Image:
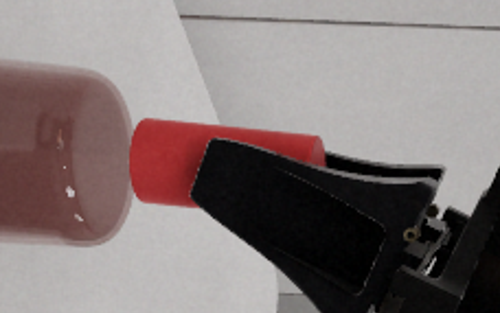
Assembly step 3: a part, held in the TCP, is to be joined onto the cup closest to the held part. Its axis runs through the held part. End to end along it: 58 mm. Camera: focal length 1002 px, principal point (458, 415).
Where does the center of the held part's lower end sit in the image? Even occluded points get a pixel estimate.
(144, 160)
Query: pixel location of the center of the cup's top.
(107, 161)
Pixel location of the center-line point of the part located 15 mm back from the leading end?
(188, 165)
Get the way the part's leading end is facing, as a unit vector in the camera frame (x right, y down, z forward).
[-0.99, -0.11, 0.05]
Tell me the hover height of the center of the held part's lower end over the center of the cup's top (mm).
17.6 mm
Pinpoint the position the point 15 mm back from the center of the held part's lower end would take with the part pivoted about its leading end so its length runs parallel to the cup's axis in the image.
(188, 164)
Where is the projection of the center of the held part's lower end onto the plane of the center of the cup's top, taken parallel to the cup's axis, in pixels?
(93, 156)
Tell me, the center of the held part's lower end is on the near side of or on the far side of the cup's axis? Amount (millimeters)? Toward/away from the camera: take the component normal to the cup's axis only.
near side, 11.4 mm
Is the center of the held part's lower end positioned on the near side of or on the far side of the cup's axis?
near side
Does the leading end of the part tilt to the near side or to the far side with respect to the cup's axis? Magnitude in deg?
0°
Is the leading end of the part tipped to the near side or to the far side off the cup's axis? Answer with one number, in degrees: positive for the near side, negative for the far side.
0
